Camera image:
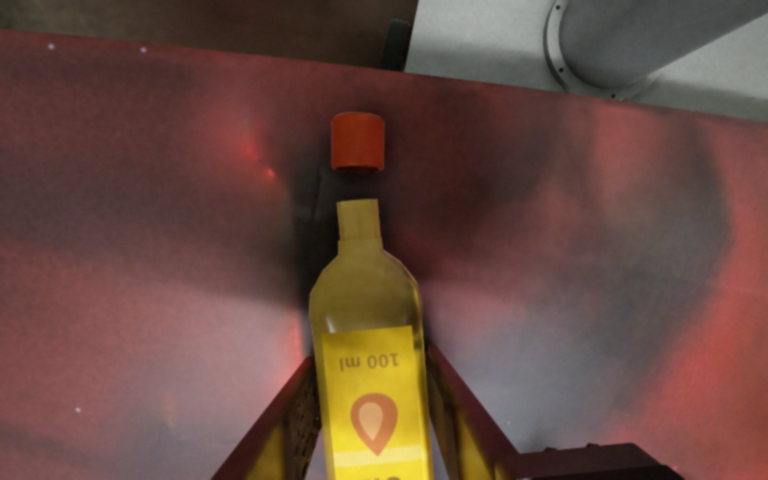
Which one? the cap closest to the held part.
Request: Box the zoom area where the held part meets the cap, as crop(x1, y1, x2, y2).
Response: crop(260, 150, 460, 350)
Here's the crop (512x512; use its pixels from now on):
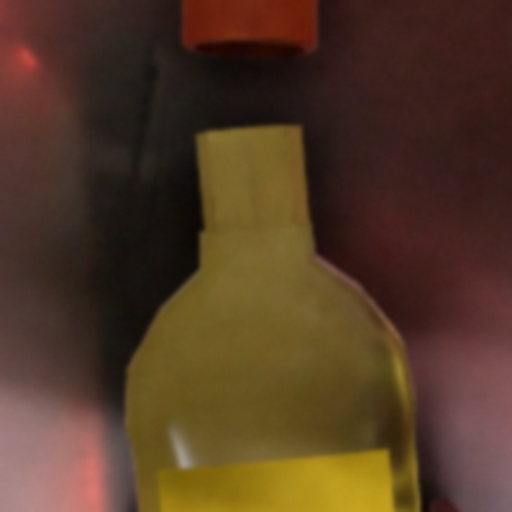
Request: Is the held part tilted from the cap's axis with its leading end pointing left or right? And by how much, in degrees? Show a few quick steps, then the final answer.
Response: Leading end at (248, 130)
50 mm back along its center line: (277, 453)
If it were straight, that would be at (247, 453)
The difference has a component of 29.9 px right
At about 6.45 px/mm, that's 29.9 / 6.45 = 4.6 mm
Its tail end leans asin(4.6 / 50) = 5° that way, so its leading end points left
Answer: 5 degrees left
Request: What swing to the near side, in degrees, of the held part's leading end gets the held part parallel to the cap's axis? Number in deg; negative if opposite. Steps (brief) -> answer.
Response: If it were straight, the held part would be seen about 87° from end-on
It's seen about 87° from end-on
Its tail end leans 87 - 87 = 0°
Answer: 0
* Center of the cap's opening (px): (250, 49)
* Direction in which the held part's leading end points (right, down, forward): [-0.08, -0.99, -0.07]
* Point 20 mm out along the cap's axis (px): (250, 180)
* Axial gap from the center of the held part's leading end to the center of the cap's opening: 12.3 mm
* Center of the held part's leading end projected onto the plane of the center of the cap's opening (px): (248, 47)
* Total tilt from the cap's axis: 5 degrees
